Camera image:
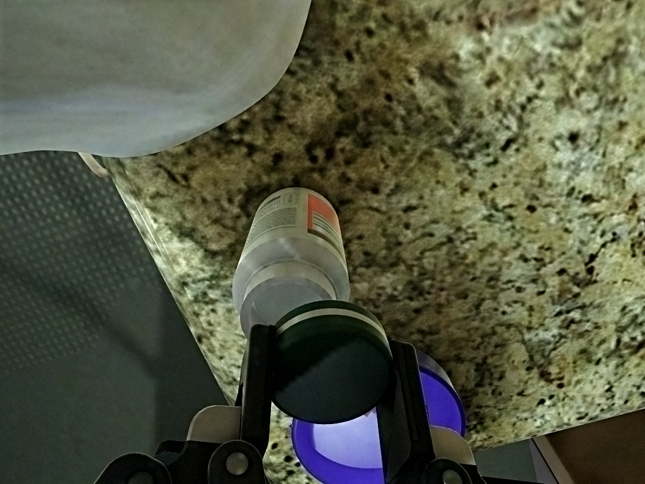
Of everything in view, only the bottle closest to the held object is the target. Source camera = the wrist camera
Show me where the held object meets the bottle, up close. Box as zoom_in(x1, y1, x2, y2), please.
zoom_in(190, 150, 490, 450)
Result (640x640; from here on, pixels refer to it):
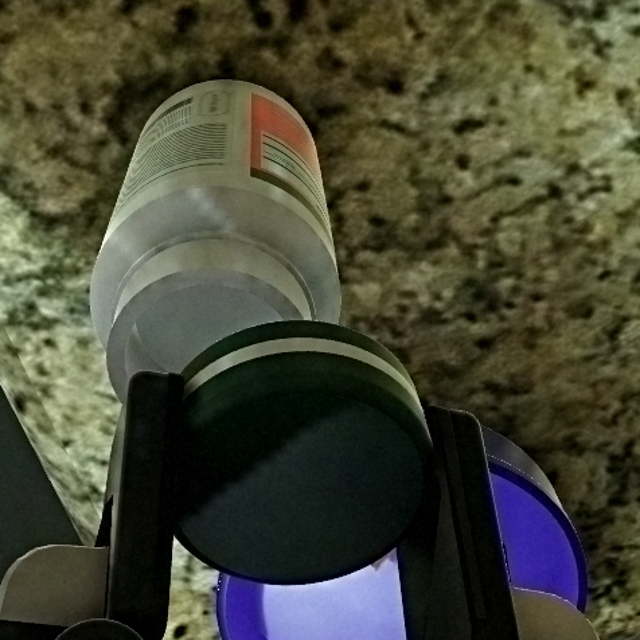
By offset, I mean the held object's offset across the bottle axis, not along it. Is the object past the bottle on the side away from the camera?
No
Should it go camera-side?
No.
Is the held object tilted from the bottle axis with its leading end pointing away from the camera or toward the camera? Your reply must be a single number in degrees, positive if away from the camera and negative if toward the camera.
-6
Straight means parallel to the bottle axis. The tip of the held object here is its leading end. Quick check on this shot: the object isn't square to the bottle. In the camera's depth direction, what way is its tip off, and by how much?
Toward the camera, 6°
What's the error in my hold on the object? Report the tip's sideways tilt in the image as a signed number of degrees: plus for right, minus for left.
-3°
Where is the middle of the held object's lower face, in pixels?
[290, 425]
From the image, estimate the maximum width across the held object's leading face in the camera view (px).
260 px
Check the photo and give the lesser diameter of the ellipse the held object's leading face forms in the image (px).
200 px
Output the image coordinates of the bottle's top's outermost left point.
[105, 360]
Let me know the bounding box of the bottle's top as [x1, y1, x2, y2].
[105, 267, 315, 448]
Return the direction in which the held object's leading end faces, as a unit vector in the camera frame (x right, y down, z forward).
[-0.08, -0.47, 0.88]
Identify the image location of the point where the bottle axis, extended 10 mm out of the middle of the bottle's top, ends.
[208, 392]
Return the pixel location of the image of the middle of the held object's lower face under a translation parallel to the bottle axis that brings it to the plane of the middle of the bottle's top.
[285, 334]
